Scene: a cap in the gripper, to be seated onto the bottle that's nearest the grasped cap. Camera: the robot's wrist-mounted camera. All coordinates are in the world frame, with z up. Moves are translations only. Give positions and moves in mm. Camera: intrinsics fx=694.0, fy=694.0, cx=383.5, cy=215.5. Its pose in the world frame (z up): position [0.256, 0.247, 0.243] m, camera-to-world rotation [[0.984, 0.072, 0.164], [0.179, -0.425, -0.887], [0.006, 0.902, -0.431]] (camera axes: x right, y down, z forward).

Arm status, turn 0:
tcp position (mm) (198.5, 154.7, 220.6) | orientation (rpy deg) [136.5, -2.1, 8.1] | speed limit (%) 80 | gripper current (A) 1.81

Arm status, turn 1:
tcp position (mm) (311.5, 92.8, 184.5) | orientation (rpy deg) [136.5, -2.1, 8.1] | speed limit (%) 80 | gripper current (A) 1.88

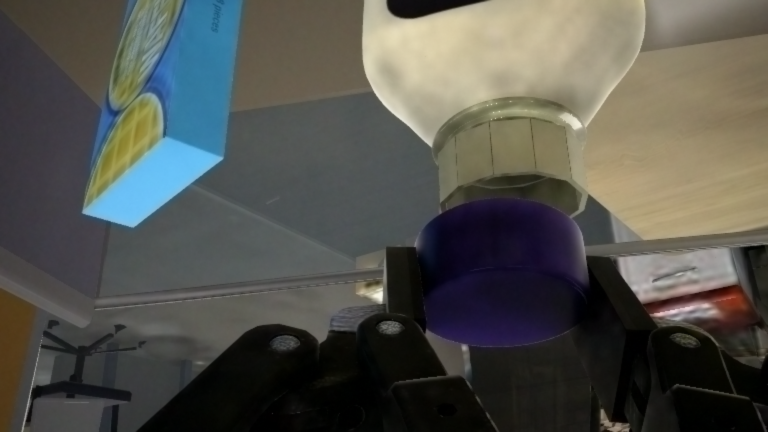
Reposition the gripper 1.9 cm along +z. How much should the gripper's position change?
(0.0, 0.0, 19.0)
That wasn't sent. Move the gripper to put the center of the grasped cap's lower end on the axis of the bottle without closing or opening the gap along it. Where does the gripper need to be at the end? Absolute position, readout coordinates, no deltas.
(316.3, 94.3, 184.5)
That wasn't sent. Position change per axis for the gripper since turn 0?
(113.0, -61.9, -36.1)
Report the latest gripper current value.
1.88 A
